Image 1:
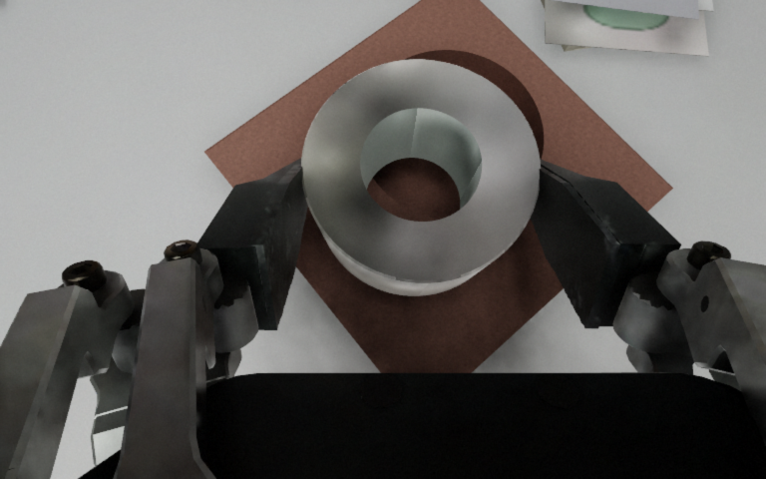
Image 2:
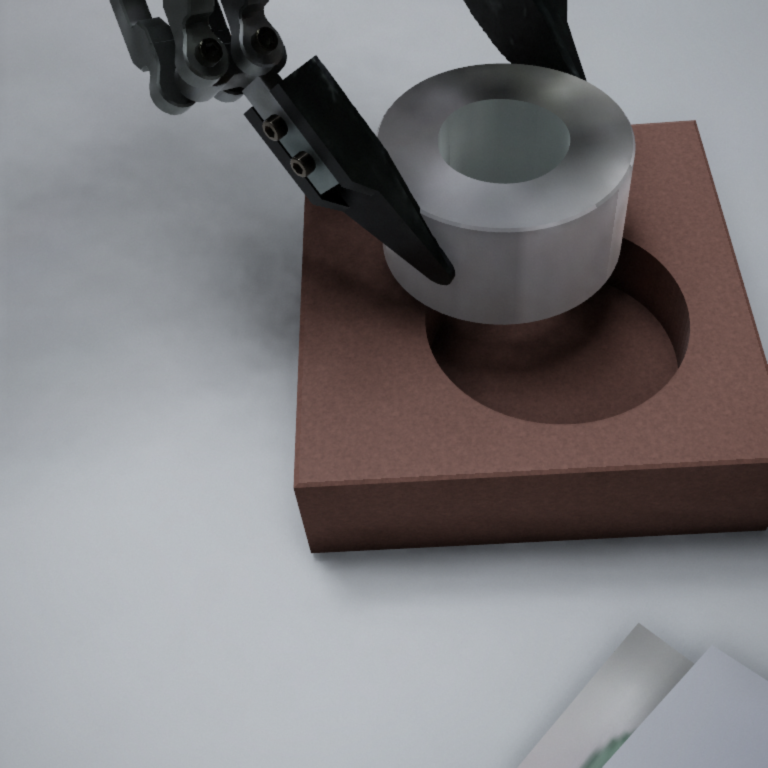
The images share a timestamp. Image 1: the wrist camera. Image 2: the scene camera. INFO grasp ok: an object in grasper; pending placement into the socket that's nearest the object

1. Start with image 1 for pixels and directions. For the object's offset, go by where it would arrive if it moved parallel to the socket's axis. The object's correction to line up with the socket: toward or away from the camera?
Away
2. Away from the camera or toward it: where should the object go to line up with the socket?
Away from it
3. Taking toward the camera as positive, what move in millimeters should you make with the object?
-30 mm
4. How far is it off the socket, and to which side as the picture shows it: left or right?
5 mm to the left
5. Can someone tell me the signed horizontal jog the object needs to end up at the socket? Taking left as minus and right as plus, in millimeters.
+5 mm
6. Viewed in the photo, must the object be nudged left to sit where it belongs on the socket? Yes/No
No
